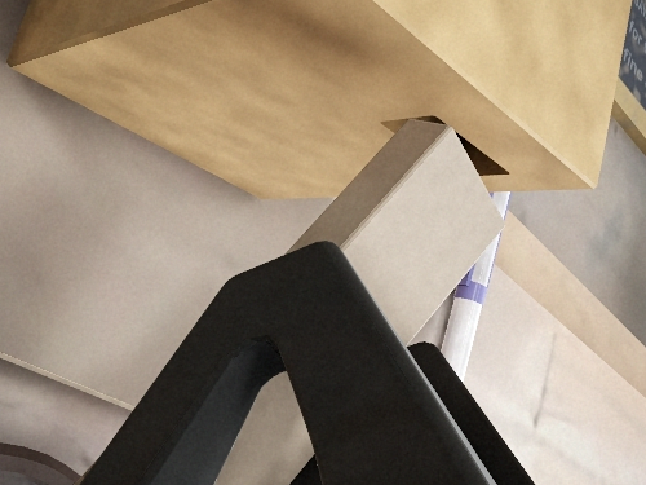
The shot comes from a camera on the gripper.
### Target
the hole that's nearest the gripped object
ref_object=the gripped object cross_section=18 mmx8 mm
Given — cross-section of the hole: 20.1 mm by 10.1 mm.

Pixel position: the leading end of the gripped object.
x=459, y=171
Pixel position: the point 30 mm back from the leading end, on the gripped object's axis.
x=308, y=345
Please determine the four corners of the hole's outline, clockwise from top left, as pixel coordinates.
x=378, y=121, x=434, y=115, x=511, y=174, x=456, y=177
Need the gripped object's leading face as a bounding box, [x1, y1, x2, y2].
[408, 116, 508, 225]
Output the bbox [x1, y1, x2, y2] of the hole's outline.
[378, 115, 511, 177]
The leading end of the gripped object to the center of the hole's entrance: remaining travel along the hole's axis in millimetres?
8 mm
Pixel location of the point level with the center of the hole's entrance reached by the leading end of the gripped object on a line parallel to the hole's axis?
x=471, y=118
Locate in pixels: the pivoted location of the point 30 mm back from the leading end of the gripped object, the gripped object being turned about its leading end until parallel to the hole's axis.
x=405, y=400
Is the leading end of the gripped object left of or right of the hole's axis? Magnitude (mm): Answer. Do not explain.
Right, 2 mm
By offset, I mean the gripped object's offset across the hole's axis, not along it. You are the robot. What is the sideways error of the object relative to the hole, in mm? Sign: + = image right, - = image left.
+2 mm
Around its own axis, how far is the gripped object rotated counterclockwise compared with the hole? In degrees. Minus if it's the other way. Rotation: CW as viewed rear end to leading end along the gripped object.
0
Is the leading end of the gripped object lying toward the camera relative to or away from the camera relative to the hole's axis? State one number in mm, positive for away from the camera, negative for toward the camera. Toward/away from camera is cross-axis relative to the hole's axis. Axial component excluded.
-13
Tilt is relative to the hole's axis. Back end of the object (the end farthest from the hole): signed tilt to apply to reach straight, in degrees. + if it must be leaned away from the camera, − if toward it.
8°
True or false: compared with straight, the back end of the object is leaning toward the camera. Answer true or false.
true
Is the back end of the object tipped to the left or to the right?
left
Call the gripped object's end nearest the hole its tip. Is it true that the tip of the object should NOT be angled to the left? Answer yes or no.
no
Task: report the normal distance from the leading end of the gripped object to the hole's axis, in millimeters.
13 mm
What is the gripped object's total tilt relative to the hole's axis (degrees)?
26°
